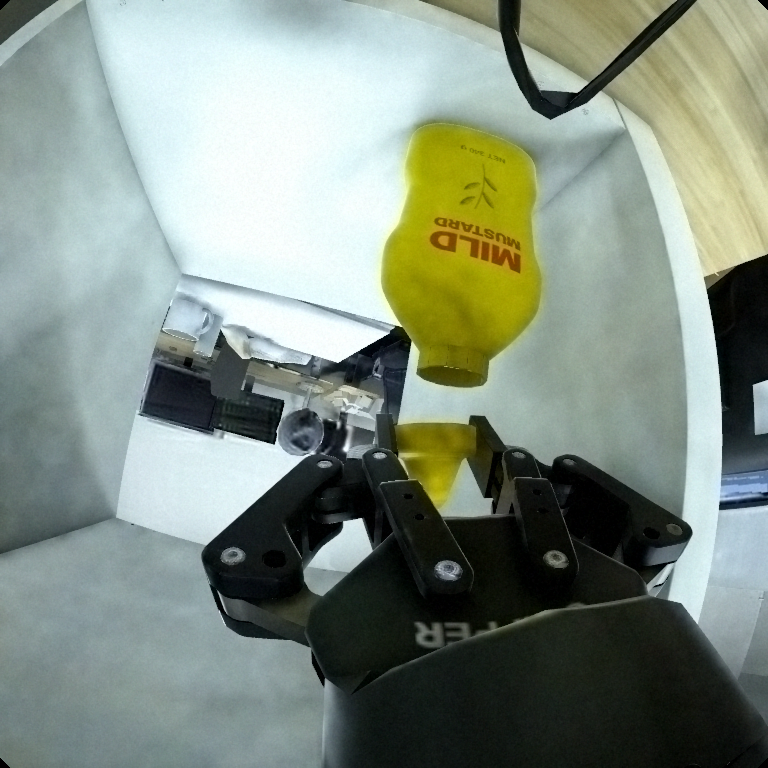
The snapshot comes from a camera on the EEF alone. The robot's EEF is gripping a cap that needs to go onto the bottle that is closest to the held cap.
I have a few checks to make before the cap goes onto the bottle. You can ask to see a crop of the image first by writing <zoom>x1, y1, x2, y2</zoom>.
<zoom>320, 310, 550, 540</zoom>
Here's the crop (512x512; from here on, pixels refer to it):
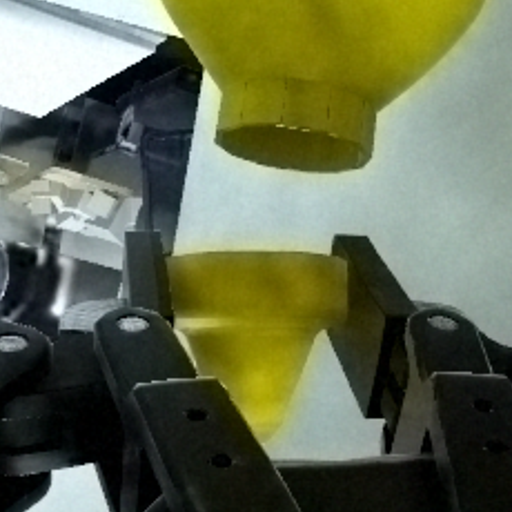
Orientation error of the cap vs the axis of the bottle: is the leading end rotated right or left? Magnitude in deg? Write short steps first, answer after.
Leading end at [250, 264]
30 mm back along its center line: [249, 416]
If it were straight, that would be at [226, 414]
The difference has a component of 23.6 px right
At about 5.14 px/mm, that's 23.6 / 5.14 = 4.6 mm
Its tail end leans asin(4.6 / 30) = 9° that way, so its leading end points left
Answer: 9° left
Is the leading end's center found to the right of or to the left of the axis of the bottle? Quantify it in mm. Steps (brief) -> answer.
Leading end at [250, 264], bottle at [291, 150]
Gap along the axis ≈ 23.9 mm
Pushed straight on, it lands at [267, 150]
Its miss has a component of 24.0 px left
Scale that way ≈ 4.9 px/mm
Offset = 24.0 / 4.9 = 4.9 mm
Answer: 4.9 mm left
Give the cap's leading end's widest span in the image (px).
193
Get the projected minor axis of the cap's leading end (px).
27
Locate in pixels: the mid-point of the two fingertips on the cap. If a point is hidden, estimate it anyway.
[242, 274]
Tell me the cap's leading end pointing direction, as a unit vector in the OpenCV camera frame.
[0.02, -0.97, 0.26]
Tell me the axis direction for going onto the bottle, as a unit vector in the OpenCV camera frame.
[0.17, -0.95, 0.24]
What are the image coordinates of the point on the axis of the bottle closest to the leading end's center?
[275, 266]
